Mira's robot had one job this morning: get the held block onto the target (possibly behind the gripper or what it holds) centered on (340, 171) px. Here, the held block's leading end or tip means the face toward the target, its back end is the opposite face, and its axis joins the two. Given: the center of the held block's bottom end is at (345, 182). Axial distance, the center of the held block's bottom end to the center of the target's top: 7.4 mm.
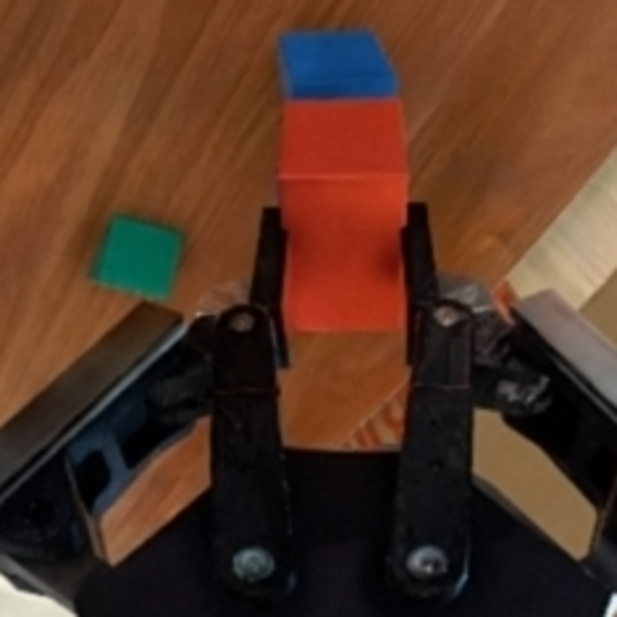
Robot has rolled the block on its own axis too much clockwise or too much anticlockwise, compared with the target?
anticlockwise
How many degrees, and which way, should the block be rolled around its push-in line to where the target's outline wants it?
6° clockwise.
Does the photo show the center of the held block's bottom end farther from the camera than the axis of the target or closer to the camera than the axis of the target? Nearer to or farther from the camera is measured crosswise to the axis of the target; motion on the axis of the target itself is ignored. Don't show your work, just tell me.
closer
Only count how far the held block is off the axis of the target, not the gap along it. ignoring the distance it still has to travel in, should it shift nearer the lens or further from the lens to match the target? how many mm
further from the lens, 1.7 mm
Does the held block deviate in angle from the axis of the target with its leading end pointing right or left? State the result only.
right
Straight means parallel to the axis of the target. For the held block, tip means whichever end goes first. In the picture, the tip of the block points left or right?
right
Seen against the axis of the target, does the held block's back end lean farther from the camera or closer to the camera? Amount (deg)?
1° farther
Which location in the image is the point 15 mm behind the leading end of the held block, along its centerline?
(345, 222)
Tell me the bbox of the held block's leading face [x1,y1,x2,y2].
[283, 95, 400, 253]
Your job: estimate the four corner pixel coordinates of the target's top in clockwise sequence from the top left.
(293, 84), (400, 78), (379, 241), (287, 250)
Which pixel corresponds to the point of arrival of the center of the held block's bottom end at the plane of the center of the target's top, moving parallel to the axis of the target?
(339, 166)
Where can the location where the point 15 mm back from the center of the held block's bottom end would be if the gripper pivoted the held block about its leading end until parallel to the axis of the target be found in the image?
(357, 218)
